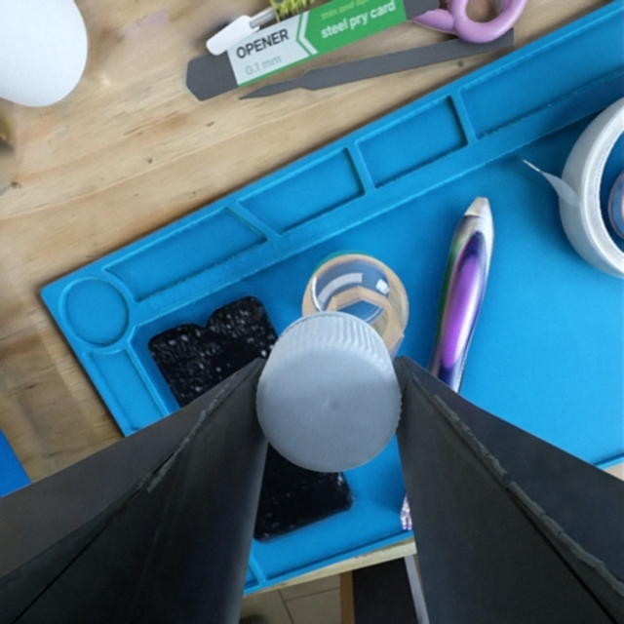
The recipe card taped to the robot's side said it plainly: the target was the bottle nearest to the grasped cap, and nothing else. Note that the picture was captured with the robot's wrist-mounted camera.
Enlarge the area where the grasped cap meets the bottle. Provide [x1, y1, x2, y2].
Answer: [220, 280, 450, 510]
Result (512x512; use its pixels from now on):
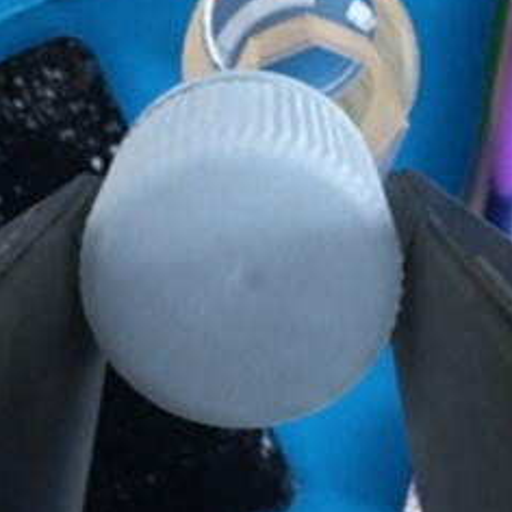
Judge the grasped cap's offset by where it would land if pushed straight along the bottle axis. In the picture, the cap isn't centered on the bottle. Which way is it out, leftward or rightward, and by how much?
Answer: Leftward, 10.5 mm
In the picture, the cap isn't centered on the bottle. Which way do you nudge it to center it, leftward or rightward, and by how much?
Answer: Rightward, 10.5 mm
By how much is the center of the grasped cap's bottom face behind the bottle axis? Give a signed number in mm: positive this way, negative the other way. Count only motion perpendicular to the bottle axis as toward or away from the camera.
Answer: +1.1
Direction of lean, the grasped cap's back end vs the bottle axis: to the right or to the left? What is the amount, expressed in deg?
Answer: left, 1 deg
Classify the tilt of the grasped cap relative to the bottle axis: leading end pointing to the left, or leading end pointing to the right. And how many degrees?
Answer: right, 1 deg
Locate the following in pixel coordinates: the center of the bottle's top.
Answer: [315, 125]
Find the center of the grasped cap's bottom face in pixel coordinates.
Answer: [243, 197]
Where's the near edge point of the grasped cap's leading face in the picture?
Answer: [225, 69]
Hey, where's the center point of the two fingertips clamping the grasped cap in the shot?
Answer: [241, 159]
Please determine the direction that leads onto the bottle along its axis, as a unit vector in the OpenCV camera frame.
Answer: [0.05, -0.21, 0.98]
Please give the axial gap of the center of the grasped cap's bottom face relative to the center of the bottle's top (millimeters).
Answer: 22.9 mm
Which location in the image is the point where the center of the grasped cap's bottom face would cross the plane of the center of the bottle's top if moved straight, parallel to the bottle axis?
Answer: [244, 141]
